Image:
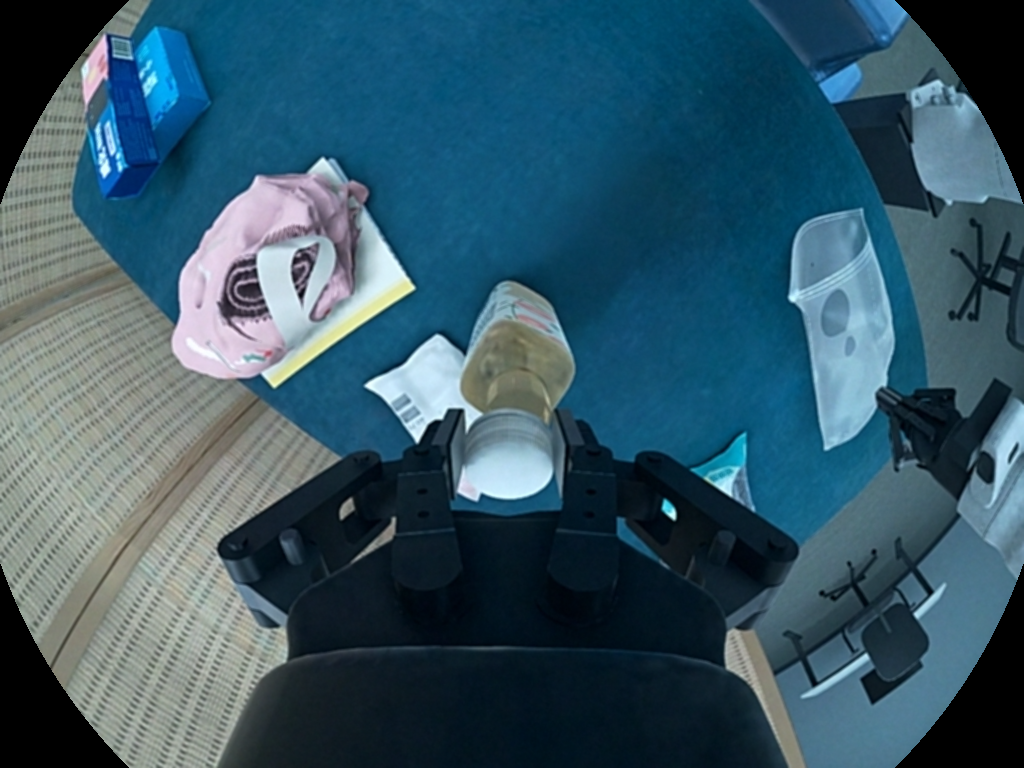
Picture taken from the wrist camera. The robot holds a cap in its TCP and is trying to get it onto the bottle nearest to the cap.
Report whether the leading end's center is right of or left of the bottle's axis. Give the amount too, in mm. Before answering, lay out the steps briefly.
Leading end at x=508, y=441, bottle at x=518, y=417
Gap along the axis ≈ 19.3 mm
Pushed straight on, it lands at x=508, y=418
Its miss has a component of 9.4 px left
Scale that way ≈ 2.07 px/mm
Offset = 9.4 / 2.07 = 4.5 mm
=> Left, 4.5 mm
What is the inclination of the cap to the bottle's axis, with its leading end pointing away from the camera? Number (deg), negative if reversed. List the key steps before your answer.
Leading end at x=508, y=441
10 mm back along its center line: x=508, y=457
If it were straight, that would be at x=508, y=454
The difference has a component of 3.2 px away from the camera
At about 1.91 px/mm, that's 3.2 / 1.91 = 1.7 mm
Its tail end leans asin(1.7 / 10) = 10° that way, so its leading end points towards the camera
=> -10
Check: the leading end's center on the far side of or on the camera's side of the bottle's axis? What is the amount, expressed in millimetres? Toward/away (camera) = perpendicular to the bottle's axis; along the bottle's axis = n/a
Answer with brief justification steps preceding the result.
Leading end at x=508, y=441, bottle at x=518, y=417
Gap along the axis ≈ 19.3 mm
Pushed straight on, it lands at x=508, y=418
Its miss has a component of 0.8 px away from the camera
Scale that way ≈ 1.77 px/mm
Offset = 0.8 / 1.77 = 0.5 mm
=> Far side, 0.5 mm
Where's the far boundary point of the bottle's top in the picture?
x=518, y=445
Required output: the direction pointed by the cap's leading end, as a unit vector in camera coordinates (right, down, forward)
[0.00, -0.58, 0.82]
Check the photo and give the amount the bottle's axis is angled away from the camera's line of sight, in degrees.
31°
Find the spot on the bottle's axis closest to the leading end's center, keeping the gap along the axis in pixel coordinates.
x=519, y=440
